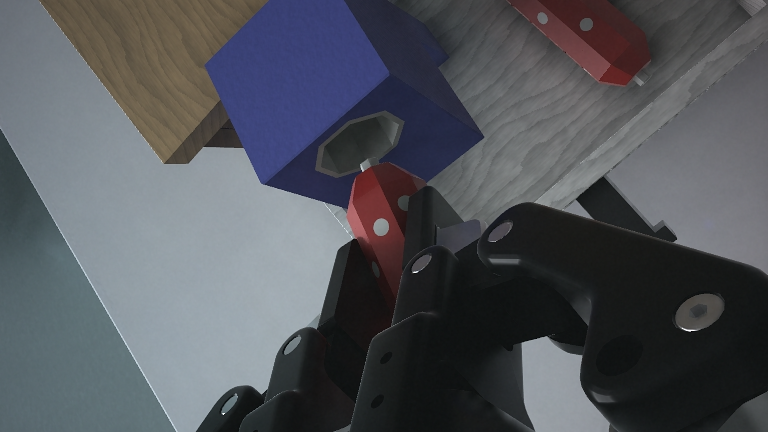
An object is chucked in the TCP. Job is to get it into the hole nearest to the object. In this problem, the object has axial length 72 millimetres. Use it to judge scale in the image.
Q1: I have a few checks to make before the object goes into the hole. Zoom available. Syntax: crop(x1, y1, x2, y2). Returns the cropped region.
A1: crop(260, 80, 450, 270)
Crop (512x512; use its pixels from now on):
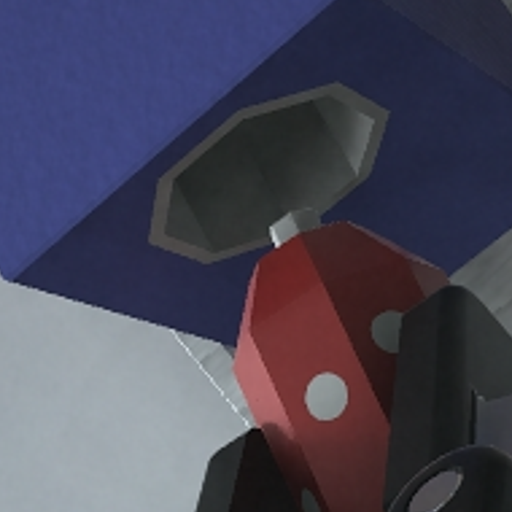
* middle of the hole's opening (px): (269, 177)
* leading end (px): (292, 221)
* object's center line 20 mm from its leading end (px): (370, 388)
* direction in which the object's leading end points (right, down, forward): [-0.40, -0.86, 0.31]
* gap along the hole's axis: 4.2 mm
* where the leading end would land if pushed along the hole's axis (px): (274, 190)
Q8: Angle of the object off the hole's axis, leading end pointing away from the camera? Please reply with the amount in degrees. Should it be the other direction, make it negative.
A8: -5
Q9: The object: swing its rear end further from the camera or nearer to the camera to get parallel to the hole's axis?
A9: nearer
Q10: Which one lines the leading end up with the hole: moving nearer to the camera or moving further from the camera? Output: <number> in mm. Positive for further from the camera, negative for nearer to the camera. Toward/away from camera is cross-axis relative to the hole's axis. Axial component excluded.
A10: -2.8
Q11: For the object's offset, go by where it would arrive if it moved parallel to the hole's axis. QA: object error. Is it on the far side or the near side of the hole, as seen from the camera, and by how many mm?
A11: Far side, 2.8 mm
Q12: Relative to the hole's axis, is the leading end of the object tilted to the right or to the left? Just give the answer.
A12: right
